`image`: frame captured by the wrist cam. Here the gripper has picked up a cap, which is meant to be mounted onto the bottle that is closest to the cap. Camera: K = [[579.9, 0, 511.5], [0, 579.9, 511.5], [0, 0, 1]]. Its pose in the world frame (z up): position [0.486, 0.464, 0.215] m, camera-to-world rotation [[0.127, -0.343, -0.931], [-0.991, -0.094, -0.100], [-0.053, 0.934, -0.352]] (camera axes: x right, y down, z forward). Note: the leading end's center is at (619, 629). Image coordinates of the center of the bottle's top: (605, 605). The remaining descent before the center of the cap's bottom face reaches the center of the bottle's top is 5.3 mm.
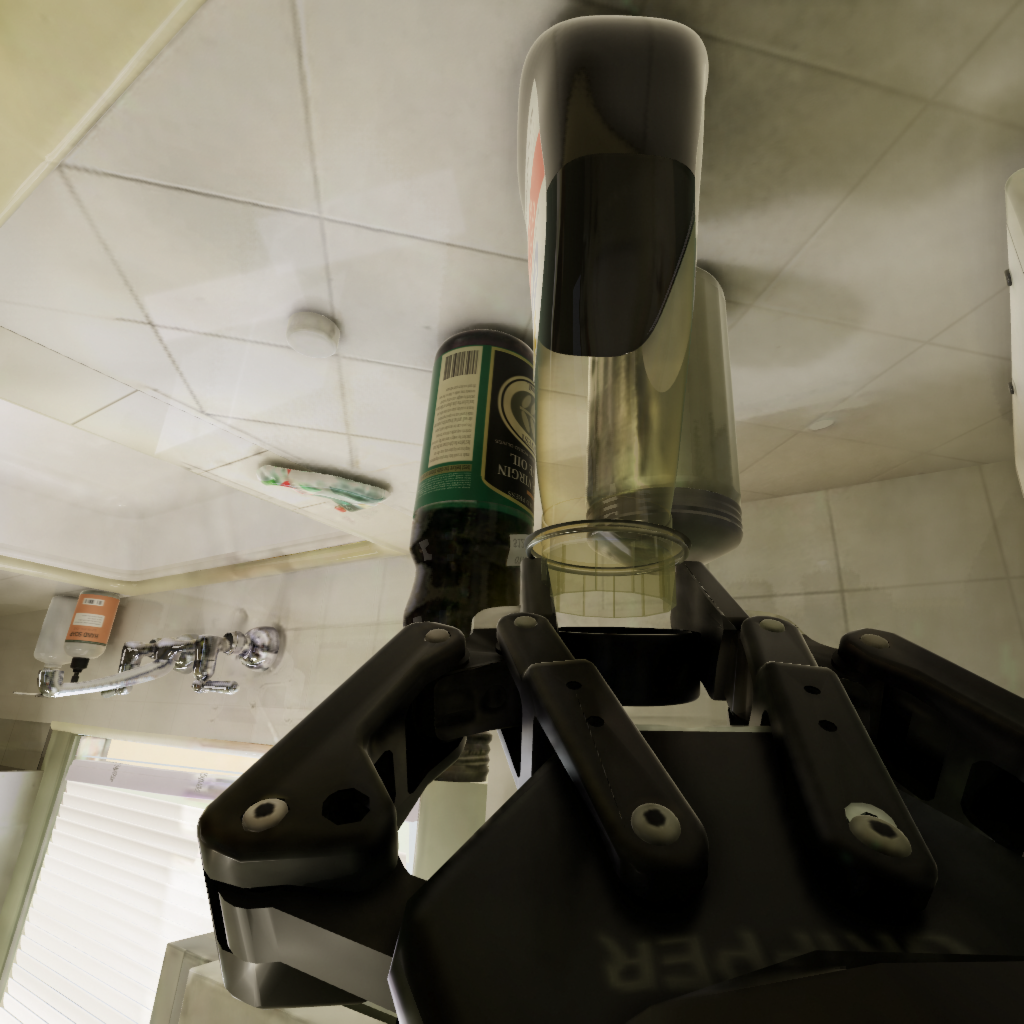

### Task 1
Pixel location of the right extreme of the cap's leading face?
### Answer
(700, 631)
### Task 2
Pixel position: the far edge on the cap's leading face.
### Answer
(618, 626)
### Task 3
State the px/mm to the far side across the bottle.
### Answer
0.8
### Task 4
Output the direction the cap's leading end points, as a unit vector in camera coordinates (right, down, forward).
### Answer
[0.02, -0.99, 0.15]
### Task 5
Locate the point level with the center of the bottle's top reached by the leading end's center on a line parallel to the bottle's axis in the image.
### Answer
(618, 609)
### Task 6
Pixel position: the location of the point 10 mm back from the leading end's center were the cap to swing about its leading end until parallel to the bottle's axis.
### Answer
(619, 669)
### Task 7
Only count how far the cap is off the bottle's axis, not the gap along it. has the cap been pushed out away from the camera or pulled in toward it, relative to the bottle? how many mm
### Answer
pushed out away from the camera, 4.6 mm
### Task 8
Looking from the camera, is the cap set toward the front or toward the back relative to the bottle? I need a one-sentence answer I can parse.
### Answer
It is set toward the back.
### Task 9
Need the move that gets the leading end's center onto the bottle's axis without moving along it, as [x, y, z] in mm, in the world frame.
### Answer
[3.5, 4.5, 0.0]
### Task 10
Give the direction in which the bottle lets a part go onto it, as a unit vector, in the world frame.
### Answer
[0.00, 0.00, -1.00]
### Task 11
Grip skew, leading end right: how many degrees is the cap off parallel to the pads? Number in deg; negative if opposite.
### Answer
0
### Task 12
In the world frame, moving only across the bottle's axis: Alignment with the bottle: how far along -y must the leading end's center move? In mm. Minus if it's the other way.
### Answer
-4.5
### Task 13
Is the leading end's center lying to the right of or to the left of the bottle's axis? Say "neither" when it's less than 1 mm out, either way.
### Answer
Right
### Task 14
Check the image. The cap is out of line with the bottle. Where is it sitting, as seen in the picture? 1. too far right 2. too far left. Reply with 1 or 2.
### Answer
1
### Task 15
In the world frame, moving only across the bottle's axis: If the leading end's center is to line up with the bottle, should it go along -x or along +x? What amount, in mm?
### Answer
+x, 3.5 mm
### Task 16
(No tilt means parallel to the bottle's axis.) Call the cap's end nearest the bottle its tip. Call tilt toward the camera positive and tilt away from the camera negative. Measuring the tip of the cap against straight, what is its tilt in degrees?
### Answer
+12°
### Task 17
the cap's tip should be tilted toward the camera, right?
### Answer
no
